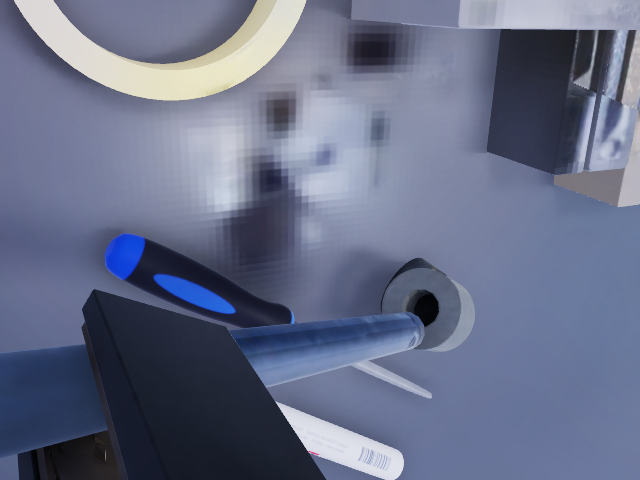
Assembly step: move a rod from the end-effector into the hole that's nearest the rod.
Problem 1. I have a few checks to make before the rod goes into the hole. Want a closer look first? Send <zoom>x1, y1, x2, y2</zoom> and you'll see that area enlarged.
<zoom>350, 230, 500, 380</zoom>
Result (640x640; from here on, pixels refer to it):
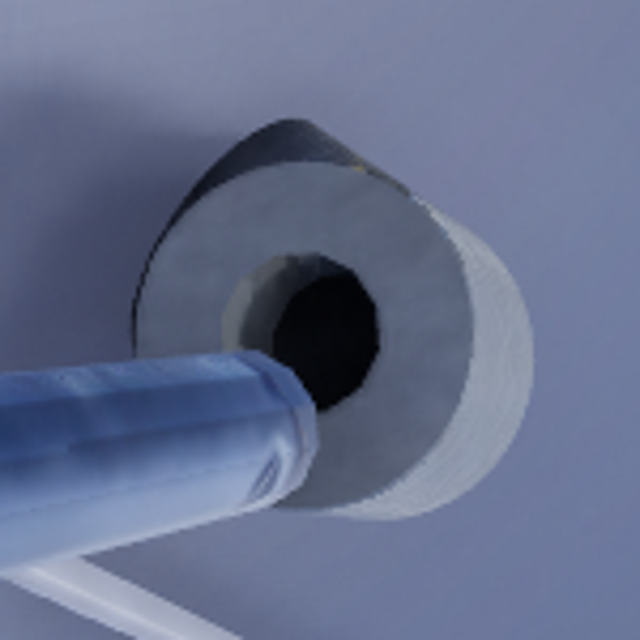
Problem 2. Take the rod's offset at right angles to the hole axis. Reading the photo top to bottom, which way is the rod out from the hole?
Toward the bottom
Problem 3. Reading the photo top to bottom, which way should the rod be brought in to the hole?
Toward the top
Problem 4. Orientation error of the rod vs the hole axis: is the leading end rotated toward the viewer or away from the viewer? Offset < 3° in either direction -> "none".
none
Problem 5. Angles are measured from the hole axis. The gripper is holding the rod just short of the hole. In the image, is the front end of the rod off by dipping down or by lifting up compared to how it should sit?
up
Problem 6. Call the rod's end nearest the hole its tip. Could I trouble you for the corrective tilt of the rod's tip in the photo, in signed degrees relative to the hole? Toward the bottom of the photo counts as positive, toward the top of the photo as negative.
+7°
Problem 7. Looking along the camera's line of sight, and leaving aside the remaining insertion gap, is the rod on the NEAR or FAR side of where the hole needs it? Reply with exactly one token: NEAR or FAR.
NEAR
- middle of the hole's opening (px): (299, 332)
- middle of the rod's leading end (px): (242, 429)
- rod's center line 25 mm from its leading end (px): (142, 447)
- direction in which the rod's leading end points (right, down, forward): [0.45, 0.07, 0.89]
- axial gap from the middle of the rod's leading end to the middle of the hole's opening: 21.8 mm
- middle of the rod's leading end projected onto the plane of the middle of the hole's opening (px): (307, 442)
